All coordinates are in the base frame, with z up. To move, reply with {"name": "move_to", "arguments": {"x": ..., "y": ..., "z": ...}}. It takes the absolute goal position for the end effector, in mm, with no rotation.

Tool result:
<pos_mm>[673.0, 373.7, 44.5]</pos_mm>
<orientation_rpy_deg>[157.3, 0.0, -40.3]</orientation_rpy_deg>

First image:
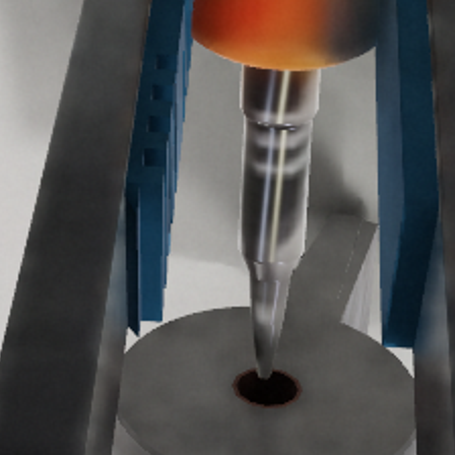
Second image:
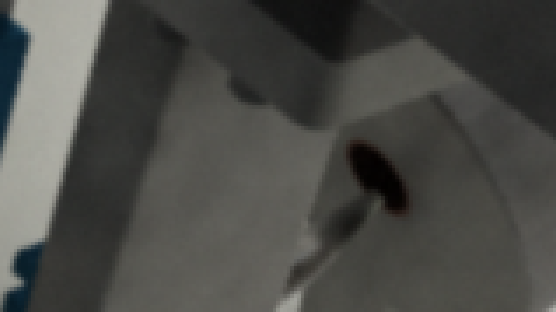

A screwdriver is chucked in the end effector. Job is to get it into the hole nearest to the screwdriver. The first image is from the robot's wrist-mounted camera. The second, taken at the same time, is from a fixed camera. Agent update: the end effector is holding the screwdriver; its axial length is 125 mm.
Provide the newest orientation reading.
[157.3, 0.0, -40.3]
